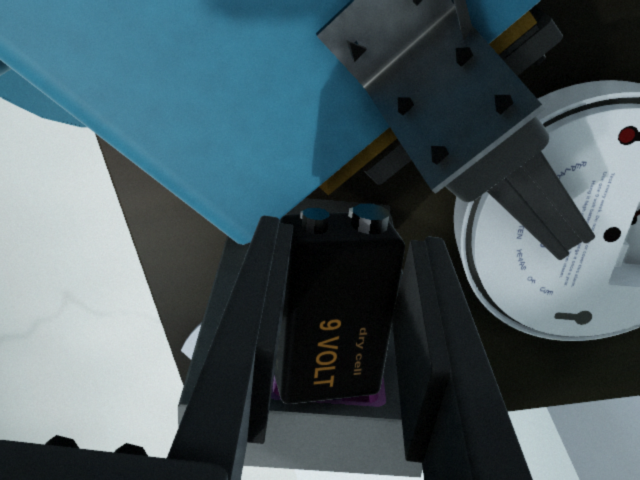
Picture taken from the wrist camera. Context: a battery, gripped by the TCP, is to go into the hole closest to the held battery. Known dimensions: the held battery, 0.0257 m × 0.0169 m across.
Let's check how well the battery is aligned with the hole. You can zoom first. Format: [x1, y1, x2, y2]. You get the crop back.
[210, 160, 490, 440]
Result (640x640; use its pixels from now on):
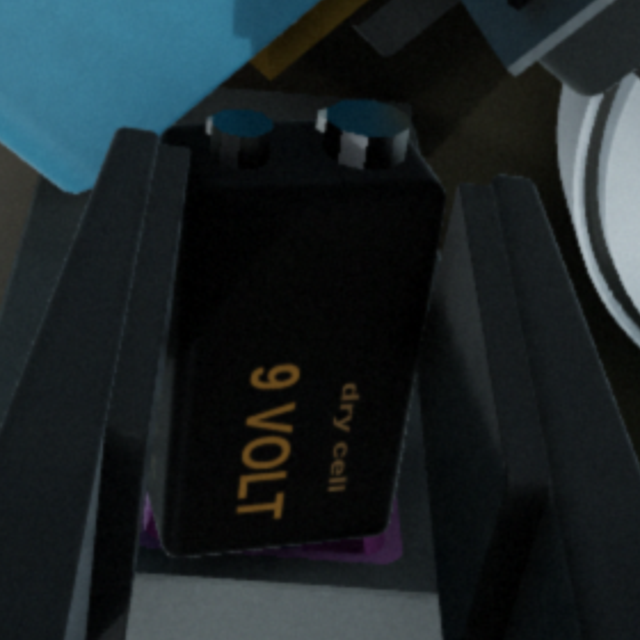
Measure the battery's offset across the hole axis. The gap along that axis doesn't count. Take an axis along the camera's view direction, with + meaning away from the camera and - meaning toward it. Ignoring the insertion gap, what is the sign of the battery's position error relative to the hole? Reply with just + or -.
-
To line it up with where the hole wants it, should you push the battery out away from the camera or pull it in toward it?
Push out
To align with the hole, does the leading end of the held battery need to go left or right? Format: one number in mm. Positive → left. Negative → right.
0
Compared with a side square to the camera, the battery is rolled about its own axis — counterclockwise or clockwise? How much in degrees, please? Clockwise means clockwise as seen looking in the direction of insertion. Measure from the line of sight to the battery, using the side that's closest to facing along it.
Counterclockwise, 19 degrees
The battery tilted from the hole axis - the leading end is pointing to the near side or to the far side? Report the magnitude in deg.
0 degrees
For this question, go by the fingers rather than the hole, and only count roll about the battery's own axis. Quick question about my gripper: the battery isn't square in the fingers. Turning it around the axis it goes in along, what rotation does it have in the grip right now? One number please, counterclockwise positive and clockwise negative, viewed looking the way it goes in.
16°
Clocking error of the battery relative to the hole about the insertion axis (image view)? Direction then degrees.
CCW 15 deg
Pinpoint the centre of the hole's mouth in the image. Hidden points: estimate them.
(264, 491)
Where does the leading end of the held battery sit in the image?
(261, 502)
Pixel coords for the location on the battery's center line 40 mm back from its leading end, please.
(297, 192)
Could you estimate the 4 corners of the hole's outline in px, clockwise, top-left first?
(153, 433), (374, 449), (385, 555), (141, 538)
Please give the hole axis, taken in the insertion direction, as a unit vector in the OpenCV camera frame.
[-0.08, 0.87, 0.48]
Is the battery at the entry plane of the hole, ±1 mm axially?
Yes
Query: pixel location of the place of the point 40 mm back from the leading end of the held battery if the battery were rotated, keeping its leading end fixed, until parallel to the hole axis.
(296, 192)
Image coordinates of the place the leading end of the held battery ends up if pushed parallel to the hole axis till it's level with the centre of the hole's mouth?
(260, 506)
